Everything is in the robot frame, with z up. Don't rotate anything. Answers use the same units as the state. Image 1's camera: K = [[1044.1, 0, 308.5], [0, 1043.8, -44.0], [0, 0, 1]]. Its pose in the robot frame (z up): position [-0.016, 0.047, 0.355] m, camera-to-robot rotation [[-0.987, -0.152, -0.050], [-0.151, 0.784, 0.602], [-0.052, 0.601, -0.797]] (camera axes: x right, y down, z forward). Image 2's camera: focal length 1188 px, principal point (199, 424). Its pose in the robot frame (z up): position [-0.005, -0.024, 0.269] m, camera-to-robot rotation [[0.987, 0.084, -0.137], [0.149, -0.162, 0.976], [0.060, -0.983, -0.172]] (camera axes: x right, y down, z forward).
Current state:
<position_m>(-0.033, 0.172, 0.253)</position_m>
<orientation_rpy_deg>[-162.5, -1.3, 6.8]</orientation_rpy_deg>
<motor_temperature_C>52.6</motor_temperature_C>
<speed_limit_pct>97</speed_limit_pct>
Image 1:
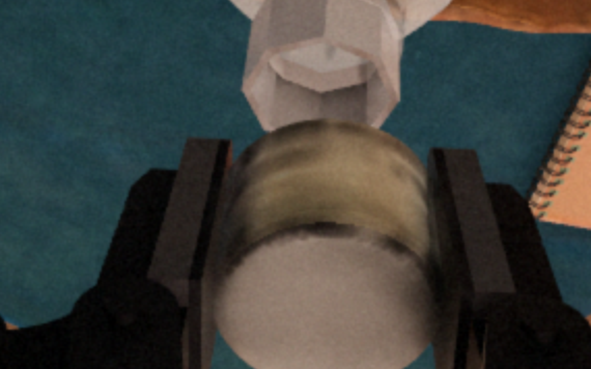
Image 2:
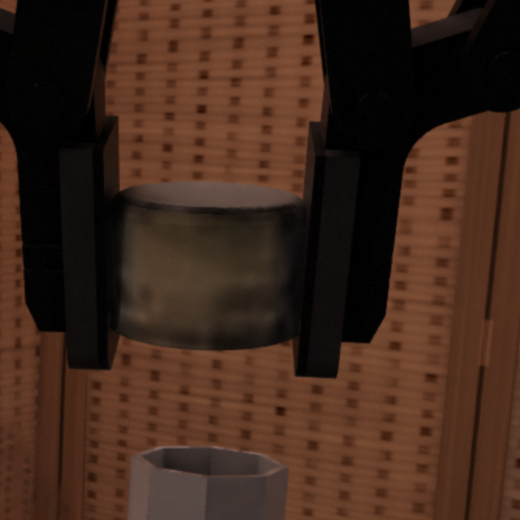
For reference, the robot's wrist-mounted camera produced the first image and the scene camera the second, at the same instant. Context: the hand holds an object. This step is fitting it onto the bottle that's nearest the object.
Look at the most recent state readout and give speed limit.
97%
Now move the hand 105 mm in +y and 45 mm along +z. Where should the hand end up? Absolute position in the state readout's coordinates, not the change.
(-0.033, 0.277, 0.298)
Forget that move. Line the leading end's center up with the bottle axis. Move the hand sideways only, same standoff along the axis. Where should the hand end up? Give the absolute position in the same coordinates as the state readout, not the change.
(-0.031, 0.172, 0.253)
